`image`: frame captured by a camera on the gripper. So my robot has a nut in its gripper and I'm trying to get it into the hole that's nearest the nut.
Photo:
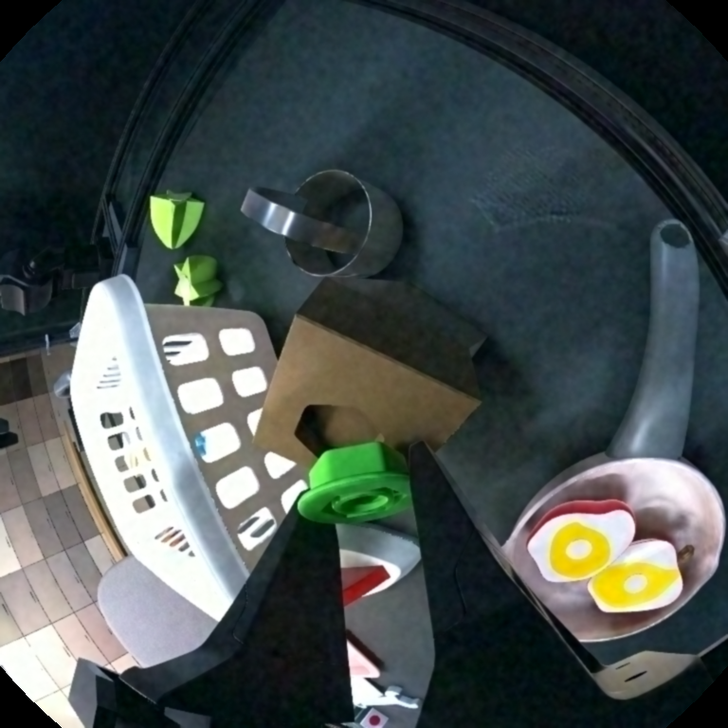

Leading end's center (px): (356, 464)
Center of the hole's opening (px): (337, 437)
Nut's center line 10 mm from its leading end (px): (362, 497)
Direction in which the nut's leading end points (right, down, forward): [-0.17, -0.72, 0.67]
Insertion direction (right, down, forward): [0.14, -0.54, 0.83]
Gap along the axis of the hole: 10 mm
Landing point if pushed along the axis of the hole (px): (361, 438)
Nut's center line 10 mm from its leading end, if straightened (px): (350, 493)
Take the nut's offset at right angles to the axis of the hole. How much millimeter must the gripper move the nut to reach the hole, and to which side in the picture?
7 mm to the left
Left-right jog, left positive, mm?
7 mm
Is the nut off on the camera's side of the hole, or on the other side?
the camera's side
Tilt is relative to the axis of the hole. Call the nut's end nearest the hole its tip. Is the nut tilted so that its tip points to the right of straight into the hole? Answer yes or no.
no
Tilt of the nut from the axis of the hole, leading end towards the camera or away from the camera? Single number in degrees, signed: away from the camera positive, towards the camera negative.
-11
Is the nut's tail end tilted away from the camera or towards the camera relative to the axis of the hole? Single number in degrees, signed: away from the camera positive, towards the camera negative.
11
